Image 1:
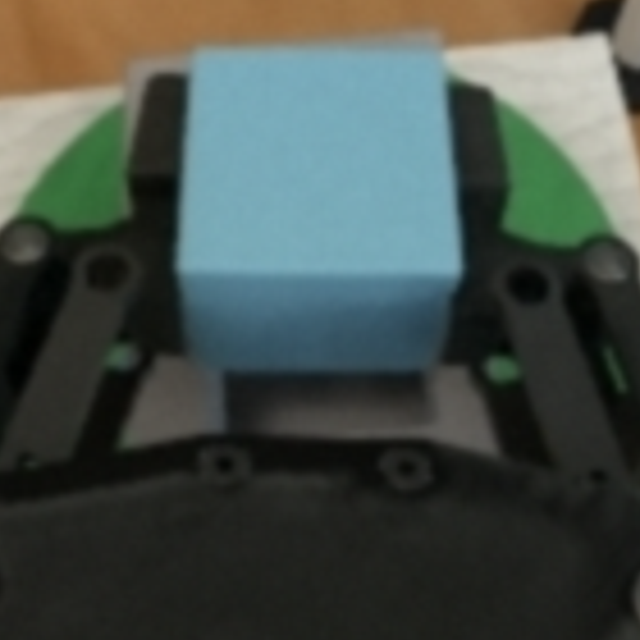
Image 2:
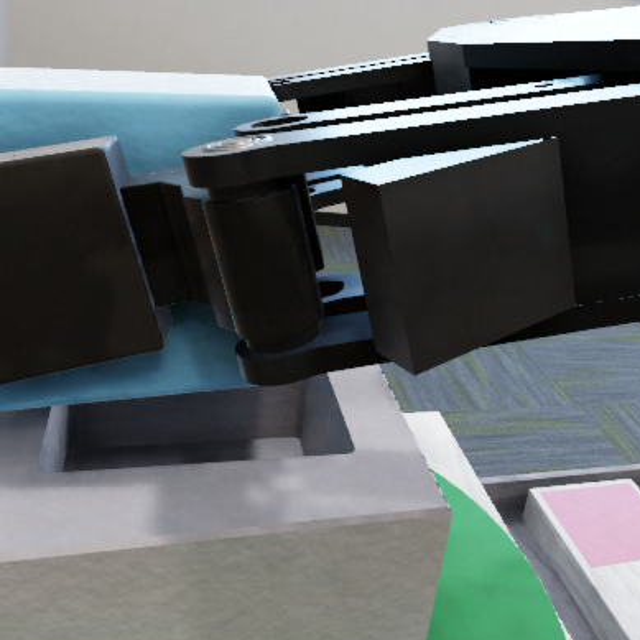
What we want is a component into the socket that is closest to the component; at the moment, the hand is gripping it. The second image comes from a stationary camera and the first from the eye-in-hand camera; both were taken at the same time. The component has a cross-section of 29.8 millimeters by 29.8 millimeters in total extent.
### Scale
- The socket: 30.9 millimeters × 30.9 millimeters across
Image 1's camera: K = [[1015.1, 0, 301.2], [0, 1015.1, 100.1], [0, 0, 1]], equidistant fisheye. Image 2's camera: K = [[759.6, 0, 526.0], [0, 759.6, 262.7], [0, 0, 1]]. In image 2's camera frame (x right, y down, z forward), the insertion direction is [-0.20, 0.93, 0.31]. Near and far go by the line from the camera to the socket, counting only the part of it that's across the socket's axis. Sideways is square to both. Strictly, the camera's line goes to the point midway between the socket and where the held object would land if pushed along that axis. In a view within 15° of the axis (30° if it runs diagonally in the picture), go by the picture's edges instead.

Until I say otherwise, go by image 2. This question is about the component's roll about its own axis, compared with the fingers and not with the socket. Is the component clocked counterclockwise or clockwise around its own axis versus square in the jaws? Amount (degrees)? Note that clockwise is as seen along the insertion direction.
Counterclockwise, 1.5 degrees
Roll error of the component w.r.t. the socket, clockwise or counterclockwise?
Clockwise
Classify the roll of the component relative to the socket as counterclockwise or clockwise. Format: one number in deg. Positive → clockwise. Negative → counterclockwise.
4.3
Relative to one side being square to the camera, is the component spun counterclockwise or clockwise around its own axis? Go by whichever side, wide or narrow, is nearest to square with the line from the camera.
Clockwise
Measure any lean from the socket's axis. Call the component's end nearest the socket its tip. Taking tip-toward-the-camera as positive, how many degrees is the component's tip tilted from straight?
4.9 degrees
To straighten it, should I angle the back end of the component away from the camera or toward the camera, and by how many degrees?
Toward the camera, 4.9 degrees
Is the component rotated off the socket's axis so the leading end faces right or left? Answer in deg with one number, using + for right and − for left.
7.3
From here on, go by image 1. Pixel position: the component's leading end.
(312, 270)
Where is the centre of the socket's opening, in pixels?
(314, 327)
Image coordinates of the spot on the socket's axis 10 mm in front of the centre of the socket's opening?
(310, 306)
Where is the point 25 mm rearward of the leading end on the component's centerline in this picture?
(317, 173)
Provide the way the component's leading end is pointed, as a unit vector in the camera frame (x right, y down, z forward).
[-0.01, 0.58, 0.81]
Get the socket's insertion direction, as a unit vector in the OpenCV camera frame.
[0.06, 0.47, 0.88]
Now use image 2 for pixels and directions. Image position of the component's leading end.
(147, 344)
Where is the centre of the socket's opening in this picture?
(203, 388)
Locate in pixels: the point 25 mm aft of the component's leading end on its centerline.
(127, 126)
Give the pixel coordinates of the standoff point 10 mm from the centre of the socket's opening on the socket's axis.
(210, 313)
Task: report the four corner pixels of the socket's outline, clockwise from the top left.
(69, 330), (312, 332), (357, 453), (35, 473)
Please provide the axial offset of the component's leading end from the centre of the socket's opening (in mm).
5.7 mm
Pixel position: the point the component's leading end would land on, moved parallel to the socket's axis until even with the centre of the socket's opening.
(145, 387)
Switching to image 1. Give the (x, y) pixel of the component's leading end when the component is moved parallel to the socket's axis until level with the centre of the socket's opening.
(314, 283)
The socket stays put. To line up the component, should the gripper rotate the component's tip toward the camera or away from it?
Rotate the tip 6.6° away from the camera.
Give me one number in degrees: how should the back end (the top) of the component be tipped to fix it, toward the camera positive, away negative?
+6.6°
